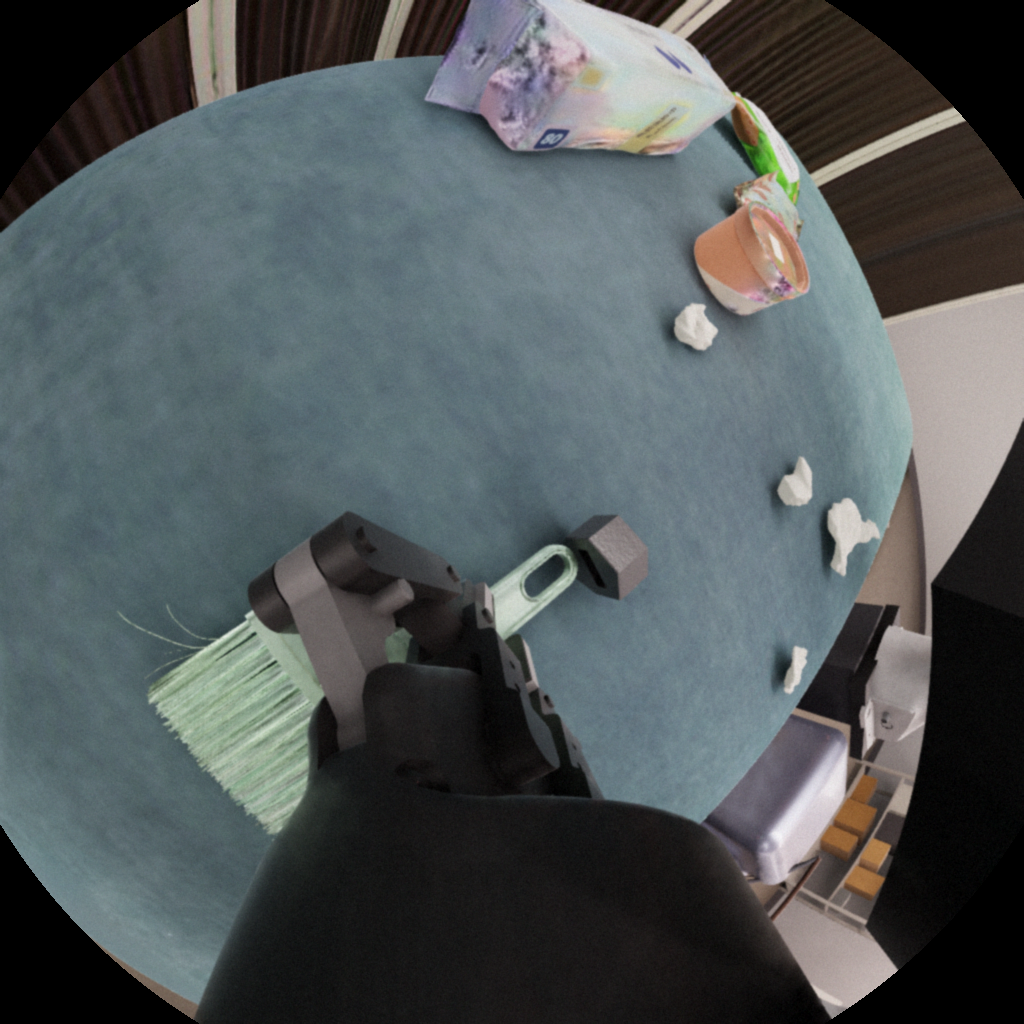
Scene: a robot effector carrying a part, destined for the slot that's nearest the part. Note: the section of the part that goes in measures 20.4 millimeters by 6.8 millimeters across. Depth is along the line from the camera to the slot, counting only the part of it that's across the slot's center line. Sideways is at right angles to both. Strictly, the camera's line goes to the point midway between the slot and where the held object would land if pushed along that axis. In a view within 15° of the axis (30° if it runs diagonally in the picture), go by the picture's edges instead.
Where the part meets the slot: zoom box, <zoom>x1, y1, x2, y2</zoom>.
<zoom>450, 470, 620, 640</zoom>
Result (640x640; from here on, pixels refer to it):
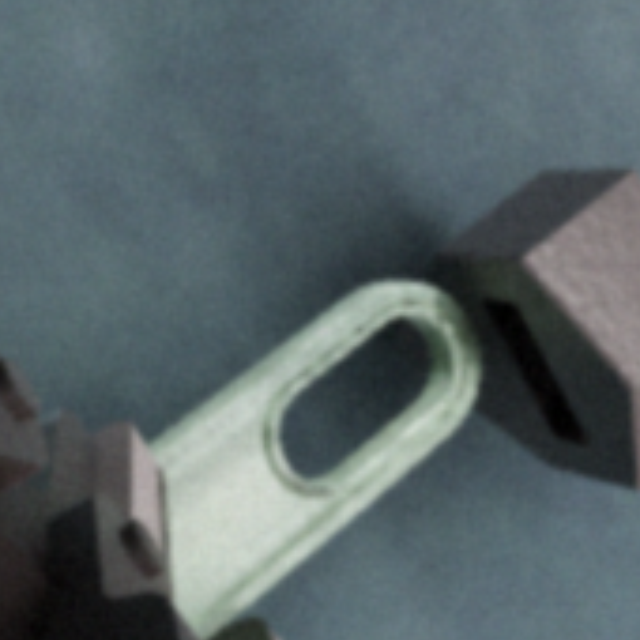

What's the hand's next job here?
Twist the part 2° clockwise, as seen from its back end. Shift the part 11 mm toward the bottom of the picture and 5 mm toward the viewer. Then slide it straight in.

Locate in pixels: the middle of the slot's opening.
(536, 372)

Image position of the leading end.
(457, 317)

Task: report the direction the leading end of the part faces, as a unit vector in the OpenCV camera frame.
[0.76, -0.54, 0.36]

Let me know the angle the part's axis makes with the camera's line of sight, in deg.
66°

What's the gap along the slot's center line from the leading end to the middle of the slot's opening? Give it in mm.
2 mm

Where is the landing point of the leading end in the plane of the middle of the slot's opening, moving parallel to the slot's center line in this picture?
(467, 309)

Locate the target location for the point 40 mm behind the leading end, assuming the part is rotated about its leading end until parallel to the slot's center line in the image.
(200, 512)

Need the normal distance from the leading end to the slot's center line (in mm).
12 mm
